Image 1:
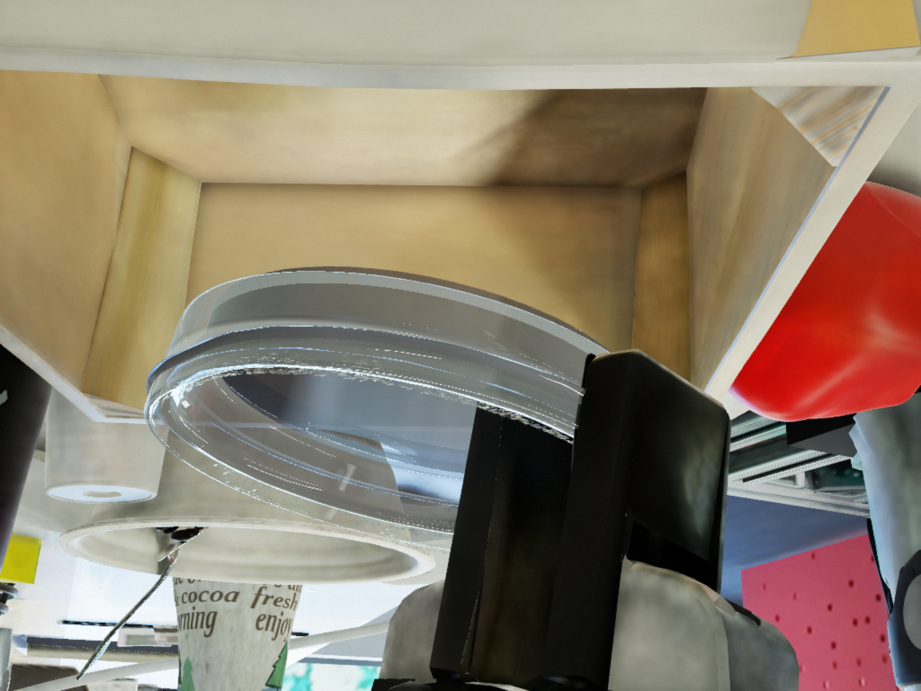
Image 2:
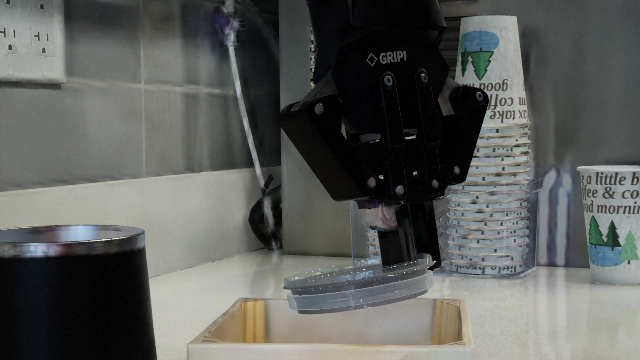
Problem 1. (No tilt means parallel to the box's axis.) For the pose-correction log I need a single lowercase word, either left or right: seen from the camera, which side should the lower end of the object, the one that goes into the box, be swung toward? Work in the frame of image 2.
left
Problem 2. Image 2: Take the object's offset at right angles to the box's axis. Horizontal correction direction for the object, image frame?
left
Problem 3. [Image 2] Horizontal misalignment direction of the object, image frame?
right
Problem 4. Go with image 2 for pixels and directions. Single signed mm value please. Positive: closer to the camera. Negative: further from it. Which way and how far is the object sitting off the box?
3
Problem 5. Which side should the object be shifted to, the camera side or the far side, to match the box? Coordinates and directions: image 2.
The far side, 3 mm.
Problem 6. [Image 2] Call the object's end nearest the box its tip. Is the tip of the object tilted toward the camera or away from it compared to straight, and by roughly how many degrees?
Toward the camera, 4°
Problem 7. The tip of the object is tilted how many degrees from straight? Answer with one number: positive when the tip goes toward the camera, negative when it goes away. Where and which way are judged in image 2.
+4°
